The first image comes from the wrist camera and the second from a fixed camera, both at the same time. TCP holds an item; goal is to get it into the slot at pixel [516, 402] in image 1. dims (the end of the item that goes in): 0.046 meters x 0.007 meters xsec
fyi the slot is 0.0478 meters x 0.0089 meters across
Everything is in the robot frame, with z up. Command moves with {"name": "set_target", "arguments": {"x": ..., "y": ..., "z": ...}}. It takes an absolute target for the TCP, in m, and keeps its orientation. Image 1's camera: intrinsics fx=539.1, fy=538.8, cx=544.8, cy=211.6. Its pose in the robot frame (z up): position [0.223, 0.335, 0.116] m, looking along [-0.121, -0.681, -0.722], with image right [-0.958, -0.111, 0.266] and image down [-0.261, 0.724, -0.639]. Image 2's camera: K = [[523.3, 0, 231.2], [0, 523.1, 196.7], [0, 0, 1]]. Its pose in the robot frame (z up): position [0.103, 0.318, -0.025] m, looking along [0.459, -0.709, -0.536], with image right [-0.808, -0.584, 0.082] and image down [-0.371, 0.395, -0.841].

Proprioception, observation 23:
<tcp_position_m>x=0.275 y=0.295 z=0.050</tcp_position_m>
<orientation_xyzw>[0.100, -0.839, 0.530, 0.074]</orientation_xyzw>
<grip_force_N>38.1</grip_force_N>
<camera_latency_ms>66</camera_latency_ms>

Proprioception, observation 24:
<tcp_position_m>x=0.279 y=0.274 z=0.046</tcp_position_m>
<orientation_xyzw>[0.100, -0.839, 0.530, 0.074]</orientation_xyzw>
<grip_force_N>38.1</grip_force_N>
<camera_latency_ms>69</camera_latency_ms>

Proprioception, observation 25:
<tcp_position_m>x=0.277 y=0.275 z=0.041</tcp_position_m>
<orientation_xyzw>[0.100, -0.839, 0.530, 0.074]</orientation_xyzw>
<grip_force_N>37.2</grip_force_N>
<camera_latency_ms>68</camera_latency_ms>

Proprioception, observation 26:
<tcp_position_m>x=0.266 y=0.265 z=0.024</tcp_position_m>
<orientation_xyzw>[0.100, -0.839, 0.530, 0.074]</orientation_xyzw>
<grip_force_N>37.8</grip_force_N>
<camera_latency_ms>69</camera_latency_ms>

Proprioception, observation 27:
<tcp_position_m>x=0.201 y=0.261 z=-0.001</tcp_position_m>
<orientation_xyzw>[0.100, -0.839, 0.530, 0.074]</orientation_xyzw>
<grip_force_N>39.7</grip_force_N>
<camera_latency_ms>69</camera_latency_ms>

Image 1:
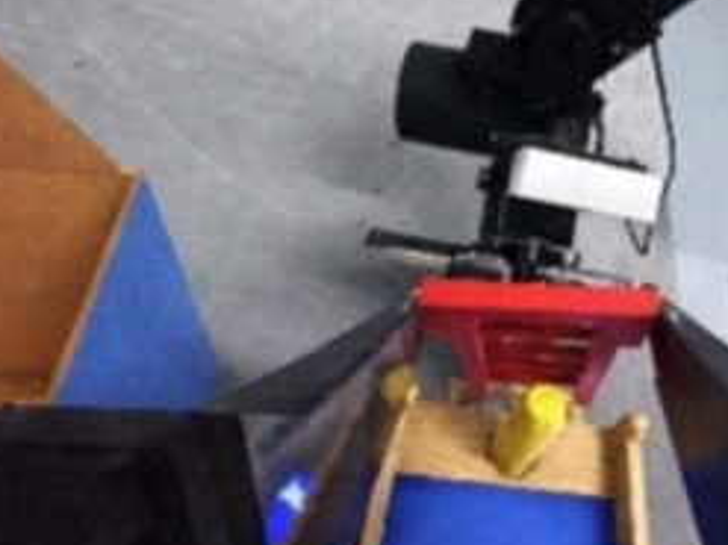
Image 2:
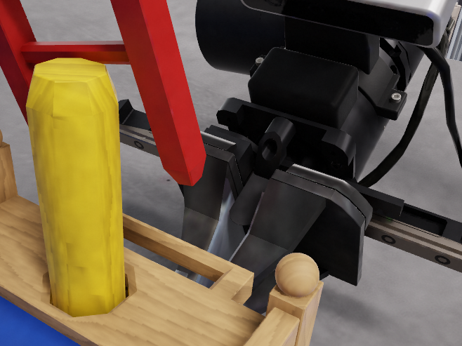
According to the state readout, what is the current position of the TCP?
x=0.201 y=0.261 z=-0.001
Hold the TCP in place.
{"name": "set_target", "arguments": {"x": 0.201, "y": 0.261, "z": -0.001}}
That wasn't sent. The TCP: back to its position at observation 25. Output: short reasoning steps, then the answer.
Now at x=0.201 y=0.261 z=-0.001
Move by x=0.076 y=0.014 z=0.042
x: 0.201 + 0.076 = 0.277
y: 0.261 + 0.014 = 0.275
z: -0.001 + 0.042 = 0.041
Answer: {"name": "set_target", "arguments": {"x": 0.277, "y": 0.275, "z": 0.041}}
